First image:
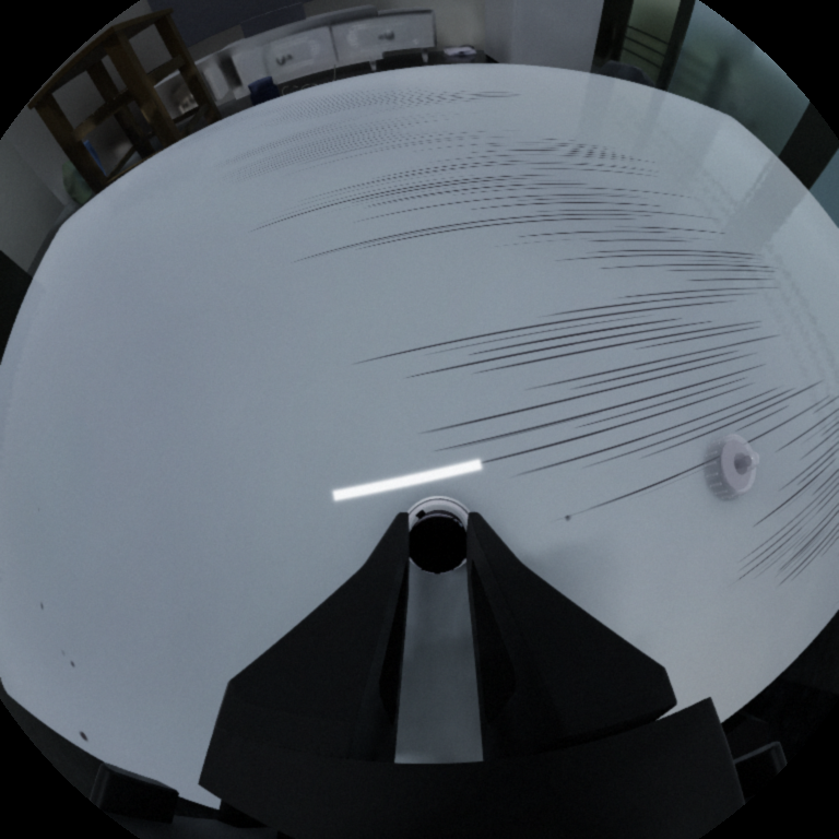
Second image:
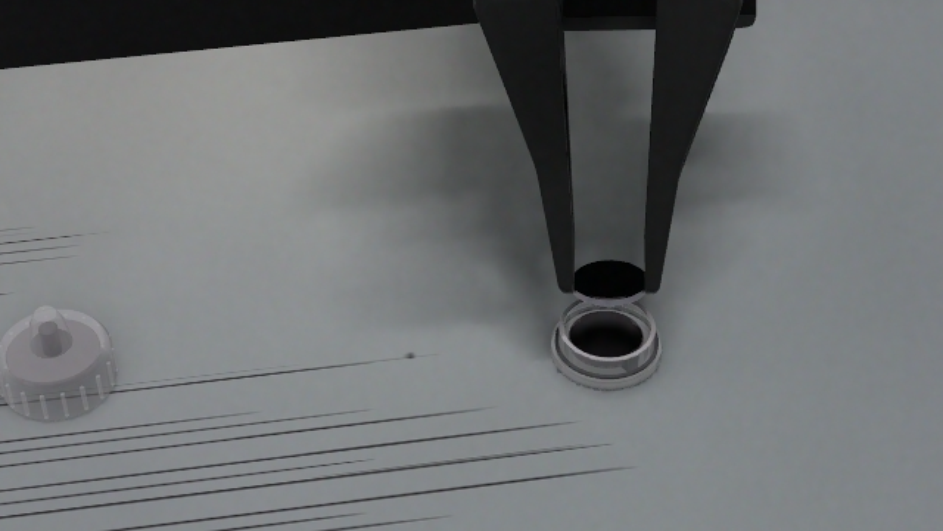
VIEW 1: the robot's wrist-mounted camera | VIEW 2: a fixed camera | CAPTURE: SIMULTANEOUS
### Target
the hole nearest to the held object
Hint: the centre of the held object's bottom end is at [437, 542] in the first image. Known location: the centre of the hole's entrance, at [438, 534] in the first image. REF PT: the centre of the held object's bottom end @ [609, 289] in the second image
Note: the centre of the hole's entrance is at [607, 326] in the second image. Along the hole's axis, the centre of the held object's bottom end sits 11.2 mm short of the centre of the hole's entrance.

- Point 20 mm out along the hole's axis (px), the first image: [437, 536]
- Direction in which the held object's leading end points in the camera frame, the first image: [0.02, 0.10, 0.99]
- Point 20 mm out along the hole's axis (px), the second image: [610, 270]
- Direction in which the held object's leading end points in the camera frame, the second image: [0.04, 0.86, 0.50]
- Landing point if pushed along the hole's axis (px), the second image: [607, 320]
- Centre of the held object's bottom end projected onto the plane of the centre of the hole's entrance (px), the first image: [438, 541]
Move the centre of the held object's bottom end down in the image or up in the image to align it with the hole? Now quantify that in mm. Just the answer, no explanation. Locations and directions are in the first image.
2 mm up
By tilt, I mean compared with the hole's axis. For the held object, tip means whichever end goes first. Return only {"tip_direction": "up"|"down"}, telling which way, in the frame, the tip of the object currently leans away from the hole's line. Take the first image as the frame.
{"tip_direction": "up"}
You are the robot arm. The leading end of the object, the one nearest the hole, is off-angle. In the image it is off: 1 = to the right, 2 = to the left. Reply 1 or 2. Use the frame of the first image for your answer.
2
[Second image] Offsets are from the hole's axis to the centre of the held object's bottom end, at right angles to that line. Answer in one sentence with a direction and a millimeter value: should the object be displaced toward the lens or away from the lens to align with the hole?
It should be displaced 2 mm toward the lens.
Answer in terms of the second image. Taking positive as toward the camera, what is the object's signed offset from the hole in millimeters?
-2 mm
